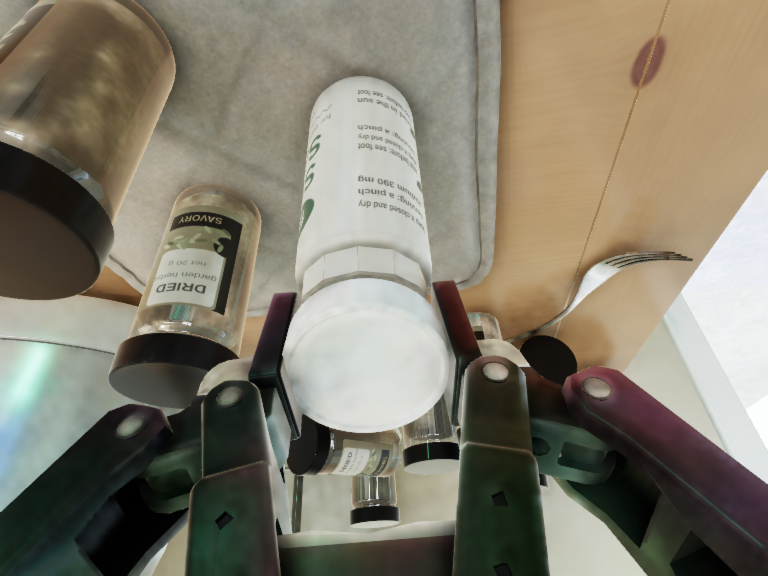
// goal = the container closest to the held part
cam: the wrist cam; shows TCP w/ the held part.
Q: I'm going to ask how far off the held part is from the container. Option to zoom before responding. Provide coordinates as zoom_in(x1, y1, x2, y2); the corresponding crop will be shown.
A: zoom_in(270, 210, 530, 470)
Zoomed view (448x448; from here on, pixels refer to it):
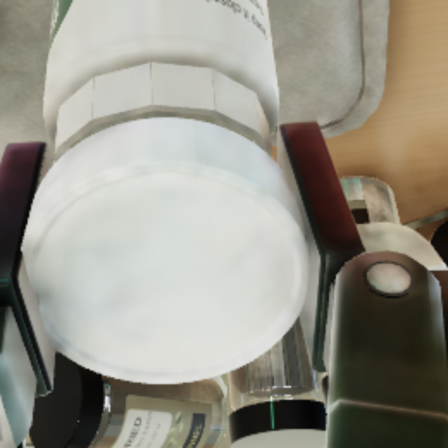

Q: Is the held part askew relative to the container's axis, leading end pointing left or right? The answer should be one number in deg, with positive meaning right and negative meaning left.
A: 0

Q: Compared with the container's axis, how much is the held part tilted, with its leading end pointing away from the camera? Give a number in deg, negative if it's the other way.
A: 23

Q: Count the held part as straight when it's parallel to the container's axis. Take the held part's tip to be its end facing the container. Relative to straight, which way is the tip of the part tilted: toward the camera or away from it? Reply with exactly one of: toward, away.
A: away
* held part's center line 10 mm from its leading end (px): (167, 276)
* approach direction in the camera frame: [-0.05, -0.81, 0.58]
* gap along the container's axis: 0.011 m
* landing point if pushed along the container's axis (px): (164, 173)
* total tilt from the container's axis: 23 degrees
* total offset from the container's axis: 0.000 m
